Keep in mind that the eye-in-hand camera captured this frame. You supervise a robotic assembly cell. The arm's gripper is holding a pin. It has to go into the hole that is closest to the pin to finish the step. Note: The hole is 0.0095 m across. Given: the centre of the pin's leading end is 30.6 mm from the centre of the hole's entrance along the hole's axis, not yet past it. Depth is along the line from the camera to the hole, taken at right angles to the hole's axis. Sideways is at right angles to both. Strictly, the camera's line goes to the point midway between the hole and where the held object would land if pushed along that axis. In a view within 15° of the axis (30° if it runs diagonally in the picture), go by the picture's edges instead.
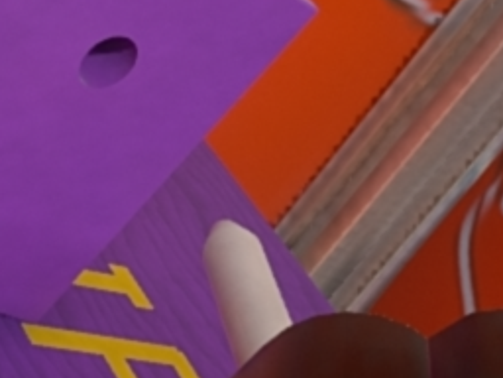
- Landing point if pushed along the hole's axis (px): (122,93)
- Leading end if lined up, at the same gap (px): (210,200)
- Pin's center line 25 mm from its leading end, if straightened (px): (321,364)
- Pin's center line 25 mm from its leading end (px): (261,336)
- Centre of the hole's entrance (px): (108,62)
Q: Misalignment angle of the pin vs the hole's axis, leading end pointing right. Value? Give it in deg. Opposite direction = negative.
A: +9
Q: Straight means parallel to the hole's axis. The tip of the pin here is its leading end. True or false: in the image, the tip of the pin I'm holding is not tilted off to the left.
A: True
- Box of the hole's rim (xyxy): [79, 36, 137, 88]
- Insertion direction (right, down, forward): [-0.39, -0.61, 0.69]
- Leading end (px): (223,230)
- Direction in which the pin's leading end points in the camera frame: [-0.05, -0.44, 0.89]
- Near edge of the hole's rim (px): (95,44)
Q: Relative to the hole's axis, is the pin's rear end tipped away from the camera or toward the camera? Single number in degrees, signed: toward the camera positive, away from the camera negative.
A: +23
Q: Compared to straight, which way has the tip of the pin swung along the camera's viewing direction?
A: Away from the camera
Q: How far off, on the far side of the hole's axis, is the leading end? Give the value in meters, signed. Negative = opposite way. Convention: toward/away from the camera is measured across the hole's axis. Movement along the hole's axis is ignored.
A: +0.007
